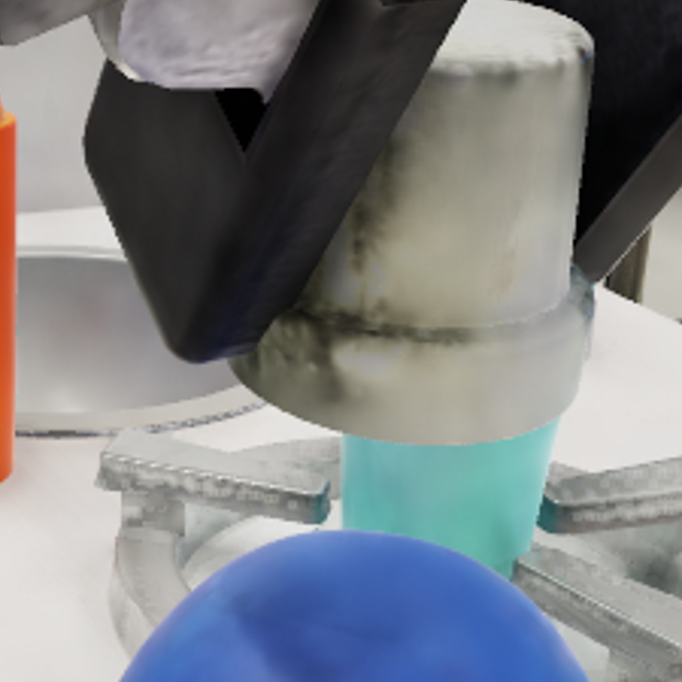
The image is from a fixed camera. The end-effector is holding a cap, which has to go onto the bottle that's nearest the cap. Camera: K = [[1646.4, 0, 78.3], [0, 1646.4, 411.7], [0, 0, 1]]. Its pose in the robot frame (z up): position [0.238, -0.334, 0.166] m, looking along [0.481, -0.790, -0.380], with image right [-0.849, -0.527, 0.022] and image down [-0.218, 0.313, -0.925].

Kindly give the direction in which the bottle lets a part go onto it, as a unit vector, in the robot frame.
[0.00, 0.00, -1.00]

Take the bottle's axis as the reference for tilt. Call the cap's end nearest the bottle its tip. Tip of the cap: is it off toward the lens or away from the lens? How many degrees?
Away from the lens, 6°

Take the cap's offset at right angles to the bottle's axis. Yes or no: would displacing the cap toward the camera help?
No

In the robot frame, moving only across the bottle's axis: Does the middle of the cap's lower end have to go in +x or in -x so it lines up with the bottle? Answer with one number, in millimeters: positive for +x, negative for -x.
2

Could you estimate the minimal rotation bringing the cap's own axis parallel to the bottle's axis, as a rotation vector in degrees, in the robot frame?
[5, 3, 0]

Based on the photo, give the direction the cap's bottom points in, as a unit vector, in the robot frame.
[0.06, -0.08, -0.99]

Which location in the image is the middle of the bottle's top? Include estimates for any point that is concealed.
(358, 570)

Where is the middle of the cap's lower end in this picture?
(398, 362)

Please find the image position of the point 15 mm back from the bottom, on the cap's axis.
(424, 166)

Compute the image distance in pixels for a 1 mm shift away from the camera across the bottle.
5.9

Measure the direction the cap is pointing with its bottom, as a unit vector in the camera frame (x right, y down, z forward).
[-0.03, 0.88, 0.47]

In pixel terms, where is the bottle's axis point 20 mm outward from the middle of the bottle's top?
(382, 326)

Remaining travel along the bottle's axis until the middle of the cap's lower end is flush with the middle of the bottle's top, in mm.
18 mm

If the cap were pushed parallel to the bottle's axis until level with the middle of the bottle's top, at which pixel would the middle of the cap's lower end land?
(376, 577)

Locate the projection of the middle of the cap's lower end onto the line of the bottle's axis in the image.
(379, 357)

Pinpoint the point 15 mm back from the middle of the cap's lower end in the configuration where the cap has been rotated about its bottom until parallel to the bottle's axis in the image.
(418, 159)
